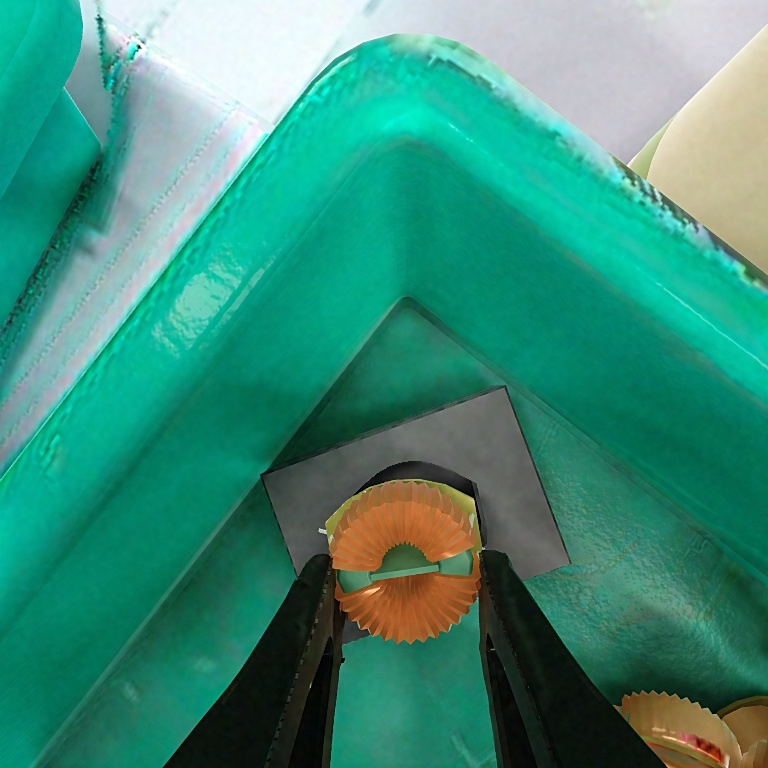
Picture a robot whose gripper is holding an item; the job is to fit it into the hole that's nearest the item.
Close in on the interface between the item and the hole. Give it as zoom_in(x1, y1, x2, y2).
zoom_in(310, 380, 570, 640)
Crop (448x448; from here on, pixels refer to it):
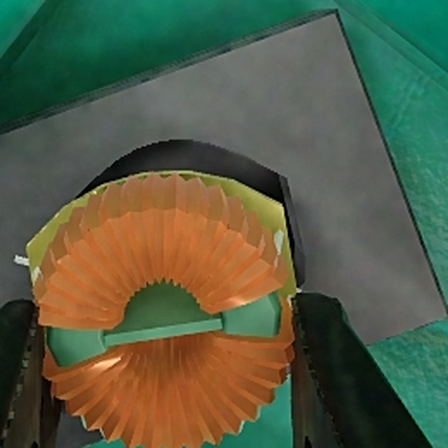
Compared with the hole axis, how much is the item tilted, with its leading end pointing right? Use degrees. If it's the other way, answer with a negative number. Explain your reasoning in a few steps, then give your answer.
Leading end at (160, 278)
10 mm back along its center line: (160, 313)
If it were straight, that would be at (161, 305)
The difference has a component of 2.5 px left
At about 8.62 px/mm, that's 2.5 / 8.62 = 0.3 mm
Its rear end leans asin(0.3 / 10) = 2° that way, so its leading end points right
So: 2
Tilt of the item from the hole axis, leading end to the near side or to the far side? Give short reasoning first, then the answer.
Leading end at (160, 278)
10 mm back along its center line: (160, 313)
If it were straight, that would be at (161, 305)
The difference has a component of 7.5 px to the far side
At about 8.67 px/mm, that's 7.5 / 8.67 = 0.9 mm
Its rear end leans asin(0.9 / 10) = 5° that way, so its leading end points to the near side
So: near side
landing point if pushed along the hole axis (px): (159, 250)
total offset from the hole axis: 3.2 mm
